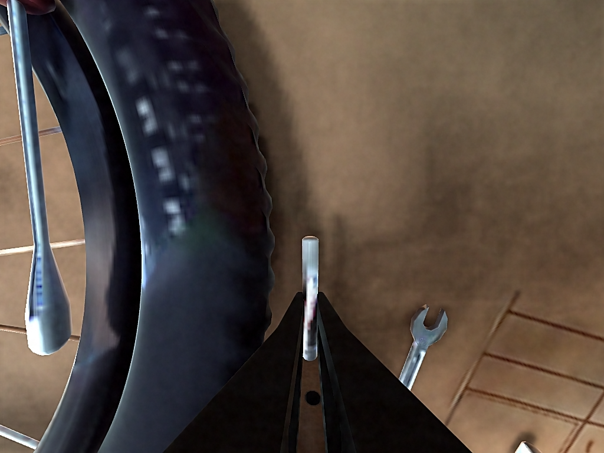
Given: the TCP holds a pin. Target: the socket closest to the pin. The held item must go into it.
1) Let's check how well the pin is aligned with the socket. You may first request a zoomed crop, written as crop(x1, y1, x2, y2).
crop(240, 320, 370, 450)
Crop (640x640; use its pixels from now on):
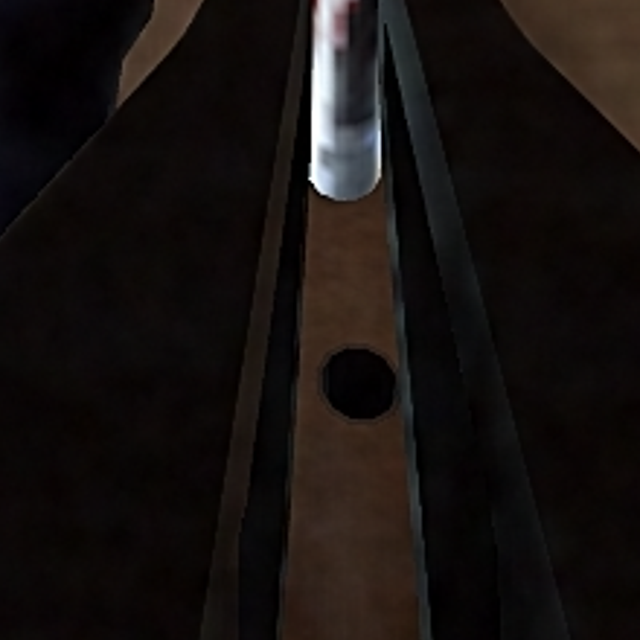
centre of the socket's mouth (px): (359, 382)
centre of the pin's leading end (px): (344, 178)
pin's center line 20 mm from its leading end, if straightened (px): (358, 4)
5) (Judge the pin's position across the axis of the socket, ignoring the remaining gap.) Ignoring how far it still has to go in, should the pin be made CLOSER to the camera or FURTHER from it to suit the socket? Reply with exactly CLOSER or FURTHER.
CLOSER
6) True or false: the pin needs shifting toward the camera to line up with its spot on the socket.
True
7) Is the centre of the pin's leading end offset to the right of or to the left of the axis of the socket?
left
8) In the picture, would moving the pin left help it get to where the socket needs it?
No
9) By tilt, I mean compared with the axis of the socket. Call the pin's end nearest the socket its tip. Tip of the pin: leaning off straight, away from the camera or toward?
Away
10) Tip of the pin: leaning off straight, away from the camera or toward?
Away
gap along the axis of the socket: 23 mm
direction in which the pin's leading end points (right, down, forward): [0.01, 0.97, 0.24]
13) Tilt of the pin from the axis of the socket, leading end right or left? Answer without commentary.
right
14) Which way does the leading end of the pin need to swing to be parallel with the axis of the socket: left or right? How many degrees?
left, 4°
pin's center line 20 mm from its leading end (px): (345, 13)
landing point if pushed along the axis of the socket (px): (329, 363)
